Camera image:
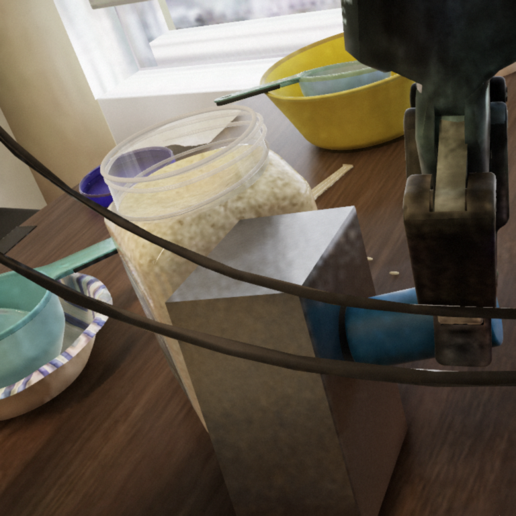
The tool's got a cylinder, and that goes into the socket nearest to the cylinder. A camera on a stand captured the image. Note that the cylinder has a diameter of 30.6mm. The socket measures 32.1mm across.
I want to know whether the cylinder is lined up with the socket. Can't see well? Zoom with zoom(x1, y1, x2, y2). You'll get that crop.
zoom(320, 280, 480, 440)
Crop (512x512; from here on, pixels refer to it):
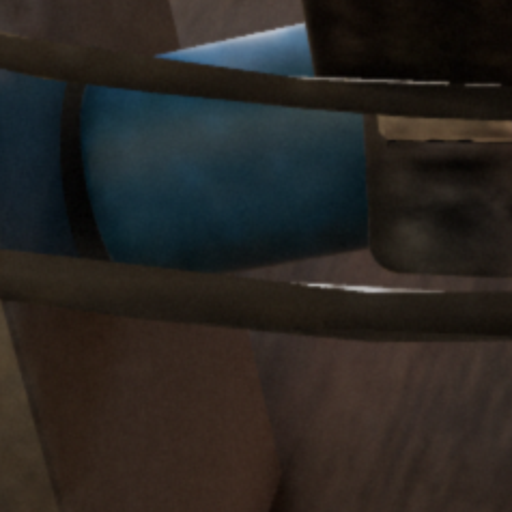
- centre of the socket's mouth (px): (101,164)
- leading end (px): (119,179)
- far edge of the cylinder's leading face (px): (153,177)
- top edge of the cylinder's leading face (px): (97,68)
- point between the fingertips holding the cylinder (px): (462,177)
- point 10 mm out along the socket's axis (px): (171,160)
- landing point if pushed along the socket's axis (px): (102,180)

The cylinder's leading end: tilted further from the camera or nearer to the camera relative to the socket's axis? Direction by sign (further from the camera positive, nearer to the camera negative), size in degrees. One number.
-0.7

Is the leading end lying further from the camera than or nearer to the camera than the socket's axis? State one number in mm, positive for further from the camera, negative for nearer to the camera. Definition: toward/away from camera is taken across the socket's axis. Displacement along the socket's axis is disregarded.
0

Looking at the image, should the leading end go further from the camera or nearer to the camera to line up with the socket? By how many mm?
0 mm

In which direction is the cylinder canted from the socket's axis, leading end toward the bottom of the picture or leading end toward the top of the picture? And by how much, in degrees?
7.4 deg down

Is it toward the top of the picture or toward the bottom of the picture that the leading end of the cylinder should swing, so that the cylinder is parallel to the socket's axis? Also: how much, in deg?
7.4 deg up
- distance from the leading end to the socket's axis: 2 mm
